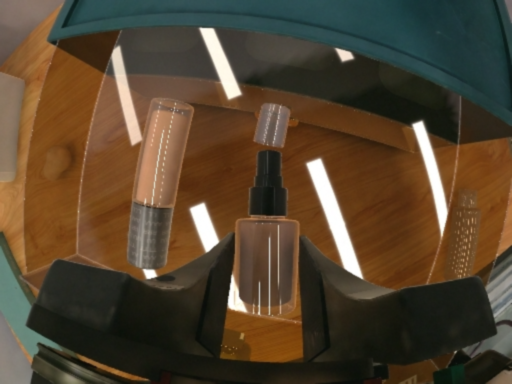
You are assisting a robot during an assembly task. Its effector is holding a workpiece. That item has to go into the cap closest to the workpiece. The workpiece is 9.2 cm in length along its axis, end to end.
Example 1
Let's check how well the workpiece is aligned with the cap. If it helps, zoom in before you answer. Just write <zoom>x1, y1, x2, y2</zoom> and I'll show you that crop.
<zoom>210, 110, 340, 240</zoom>
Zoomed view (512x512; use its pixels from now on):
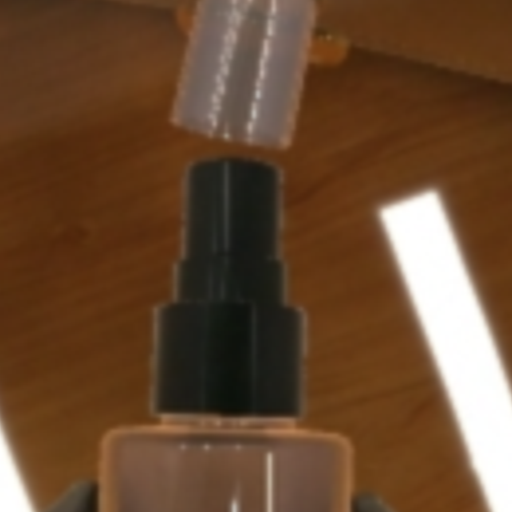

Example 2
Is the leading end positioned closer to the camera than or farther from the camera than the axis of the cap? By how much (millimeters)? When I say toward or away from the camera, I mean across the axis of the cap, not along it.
Can't tell exactly from this view: somewhere between 19.0 mm closer and 1.0 mm farther. I'd look again from closer, or from another side.
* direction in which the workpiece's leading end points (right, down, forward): [0.03, -0.99, 0.11]
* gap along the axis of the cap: 6.2 mm

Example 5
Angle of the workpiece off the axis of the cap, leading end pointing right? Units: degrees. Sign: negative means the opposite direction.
-10.4

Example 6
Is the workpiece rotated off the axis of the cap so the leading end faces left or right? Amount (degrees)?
left, 10.4°
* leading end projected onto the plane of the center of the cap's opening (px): [241, 129]
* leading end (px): [233, 168]

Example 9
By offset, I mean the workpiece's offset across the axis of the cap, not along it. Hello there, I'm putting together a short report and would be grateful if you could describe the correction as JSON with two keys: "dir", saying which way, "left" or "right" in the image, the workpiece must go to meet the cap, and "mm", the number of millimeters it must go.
{"dir": "left", "mm": 1.6}
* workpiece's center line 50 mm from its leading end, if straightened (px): [165, 485]

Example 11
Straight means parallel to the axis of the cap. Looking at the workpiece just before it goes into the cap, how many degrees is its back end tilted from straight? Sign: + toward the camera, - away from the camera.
+10.2°

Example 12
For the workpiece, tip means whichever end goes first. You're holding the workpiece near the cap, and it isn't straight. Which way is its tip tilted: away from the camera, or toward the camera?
away
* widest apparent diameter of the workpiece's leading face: 97 px
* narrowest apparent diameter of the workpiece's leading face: 26 px
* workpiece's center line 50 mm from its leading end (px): [225, 501]
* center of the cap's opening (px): [230, 133]
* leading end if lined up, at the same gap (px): [222, 170]
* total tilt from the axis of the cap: 14.5°
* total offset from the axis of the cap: 7.0 mm
